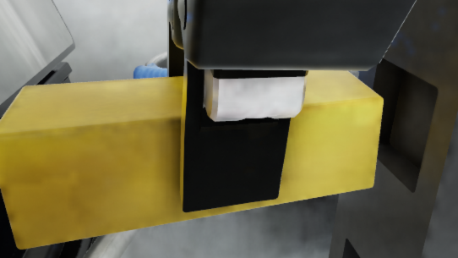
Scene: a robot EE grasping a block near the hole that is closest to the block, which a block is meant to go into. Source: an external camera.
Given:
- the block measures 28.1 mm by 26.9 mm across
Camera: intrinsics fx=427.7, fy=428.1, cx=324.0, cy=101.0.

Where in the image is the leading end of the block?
(357, 123)
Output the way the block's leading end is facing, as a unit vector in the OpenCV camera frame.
[0.93, -0.09, 0.35]
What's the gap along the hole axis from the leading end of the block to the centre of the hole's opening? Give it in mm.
13 mm
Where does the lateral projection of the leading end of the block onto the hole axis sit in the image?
(357, 121)
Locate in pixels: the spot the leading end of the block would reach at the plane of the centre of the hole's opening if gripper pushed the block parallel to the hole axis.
(394, 122)
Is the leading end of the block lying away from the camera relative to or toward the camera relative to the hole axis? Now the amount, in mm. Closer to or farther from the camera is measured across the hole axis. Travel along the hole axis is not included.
0 mm
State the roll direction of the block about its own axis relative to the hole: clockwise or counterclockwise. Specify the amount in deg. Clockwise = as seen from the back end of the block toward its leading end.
2° clockwise
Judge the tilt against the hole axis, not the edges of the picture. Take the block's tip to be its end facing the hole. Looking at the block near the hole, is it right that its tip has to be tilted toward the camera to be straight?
No
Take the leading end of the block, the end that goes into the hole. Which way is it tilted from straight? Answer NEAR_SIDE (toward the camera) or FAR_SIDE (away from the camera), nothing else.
NEAR_SIDE
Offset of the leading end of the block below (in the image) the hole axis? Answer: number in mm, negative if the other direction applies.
0
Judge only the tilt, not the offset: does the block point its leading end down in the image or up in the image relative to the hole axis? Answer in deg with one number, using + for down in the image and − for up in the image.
-5
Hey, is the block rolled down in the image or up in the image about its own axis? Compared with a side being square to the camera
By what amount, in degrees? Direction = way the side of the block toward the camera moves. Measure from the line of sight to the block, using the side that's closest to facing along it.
28° down
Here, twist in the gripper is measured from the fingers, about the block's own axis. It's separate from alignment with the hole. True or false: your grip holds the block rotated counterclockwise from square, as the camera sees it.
True
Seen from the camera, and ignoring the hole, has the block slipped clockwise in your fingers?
No
